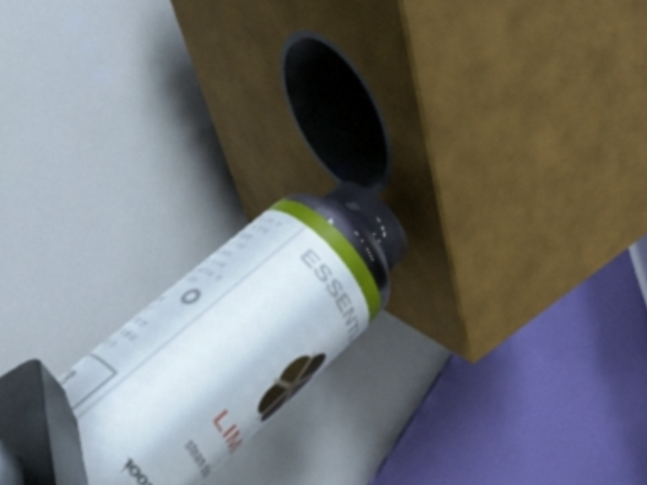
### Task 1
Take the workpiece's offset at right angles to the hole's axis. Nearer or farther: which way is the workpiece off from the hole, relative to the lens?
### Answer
Nearer
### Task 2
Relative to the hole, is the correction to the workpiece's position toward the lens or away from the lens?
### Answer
Away from the lens
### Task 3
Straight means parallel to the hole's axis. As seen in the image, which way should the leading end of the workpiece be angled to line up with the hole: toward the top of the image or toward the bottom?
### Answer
bottom
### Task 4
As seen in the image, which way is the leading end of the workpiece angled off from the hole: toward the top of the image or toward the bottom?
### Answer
top
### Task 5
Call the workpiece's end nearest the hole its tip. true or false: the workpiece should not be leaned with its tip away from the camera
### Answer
true
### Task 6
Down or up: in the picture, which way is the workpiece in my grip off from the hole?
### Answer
down
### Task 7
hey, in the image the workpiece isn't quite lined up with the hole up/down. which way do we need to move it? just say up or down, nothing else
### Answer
up
